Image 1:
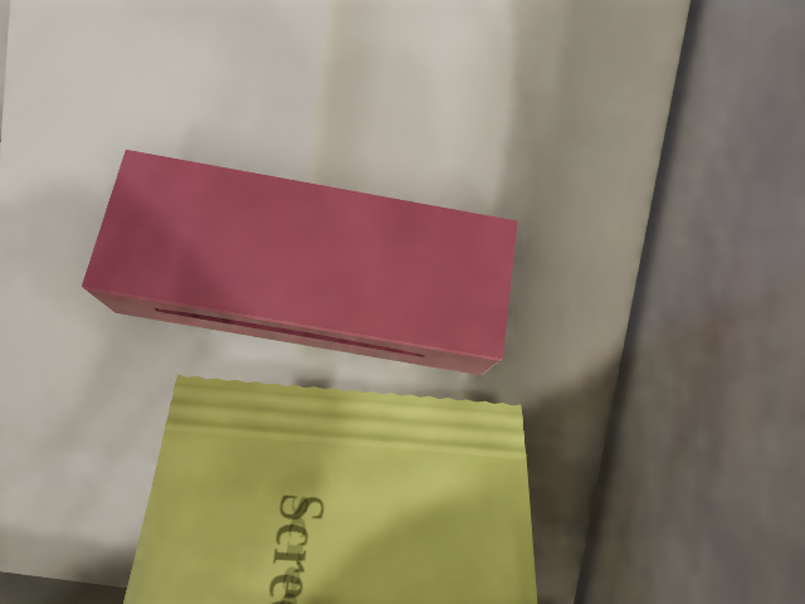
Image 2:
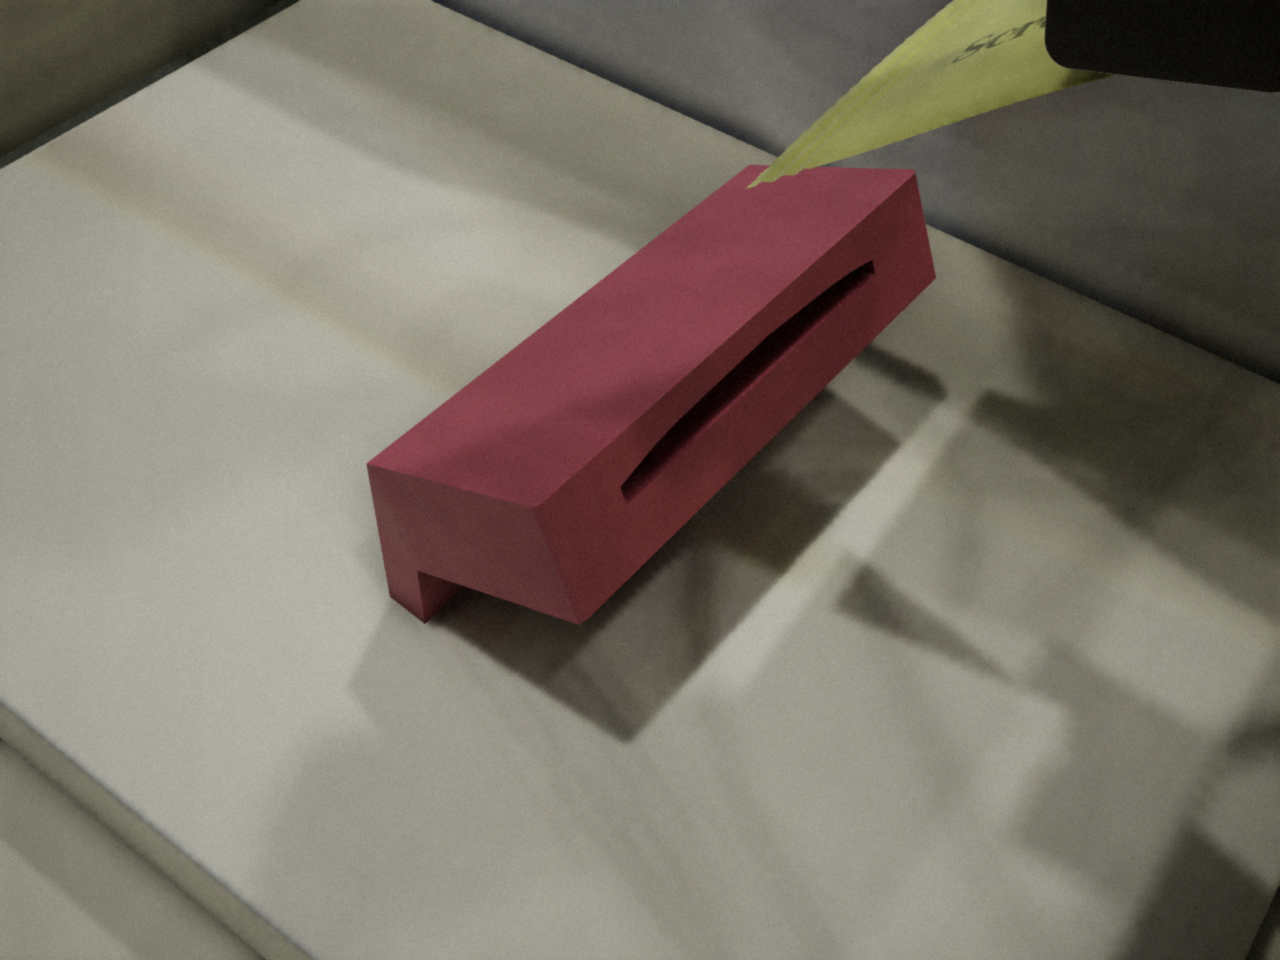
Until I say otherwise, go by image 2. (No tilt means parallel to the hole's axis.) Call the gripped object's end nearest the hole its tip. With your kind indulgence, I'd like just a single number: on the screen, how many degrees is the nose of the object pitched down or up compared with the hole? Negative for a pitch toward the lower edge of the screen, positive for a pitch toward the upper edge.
-12.6°

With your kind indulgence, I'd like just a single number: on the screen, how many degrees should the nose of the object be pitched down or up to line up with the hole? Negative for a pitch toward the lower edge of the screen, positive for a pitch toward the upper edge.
+12.6°

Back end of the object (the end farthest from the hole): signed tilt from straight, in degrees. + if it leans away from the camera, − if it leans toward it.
-2.1°

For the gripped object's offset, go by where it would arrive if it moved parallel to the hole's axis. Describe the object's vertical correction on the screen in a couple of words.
Move it down

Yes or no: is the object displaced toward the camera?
Yes
